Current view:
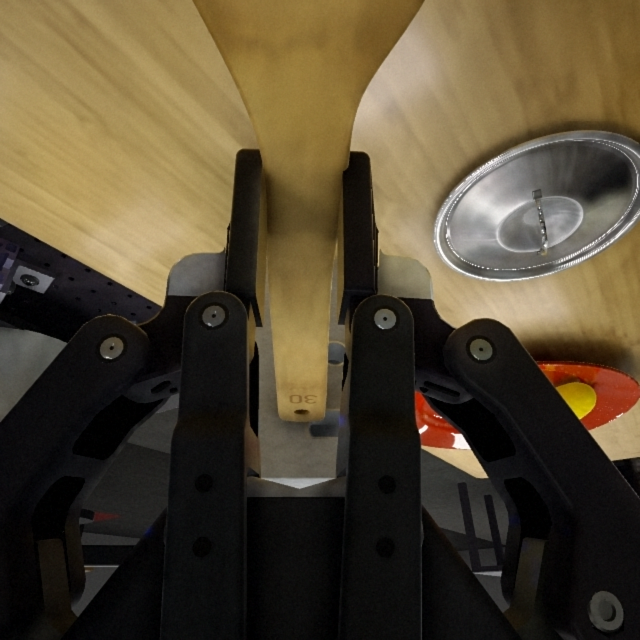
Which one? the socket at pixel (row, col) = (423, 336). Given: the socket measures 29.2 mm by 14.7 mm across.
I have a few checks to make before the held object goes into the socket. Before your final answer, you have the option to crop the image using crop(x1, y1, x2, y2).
crop(180, 320, 400, 540)
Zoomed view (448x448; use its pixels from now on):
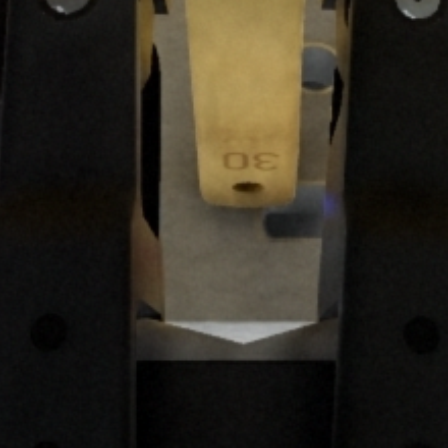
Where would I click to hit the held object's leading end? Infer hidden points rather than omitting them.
(248, 192)
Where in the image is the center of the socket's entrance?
(318, 211)
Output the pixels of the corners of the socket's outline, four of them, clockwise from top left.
(263, 184), (371, 185), (374, 238), (263, 238)
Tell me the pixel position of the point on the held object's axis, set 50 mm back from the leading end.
(248, 111)
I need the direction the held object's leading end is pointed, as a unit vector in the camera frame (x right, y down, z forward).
[-0.03, 0.54, 0.84]
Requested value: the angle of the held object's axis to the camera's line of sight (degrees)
21°
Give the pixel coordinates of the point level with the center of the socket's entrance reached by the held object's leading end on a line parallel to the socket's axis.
(248, 193)
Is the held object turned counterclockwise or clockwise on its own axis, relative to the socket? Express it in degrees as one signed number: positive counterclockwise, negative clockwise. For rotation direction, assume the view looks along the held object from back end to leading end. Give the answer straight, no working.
0
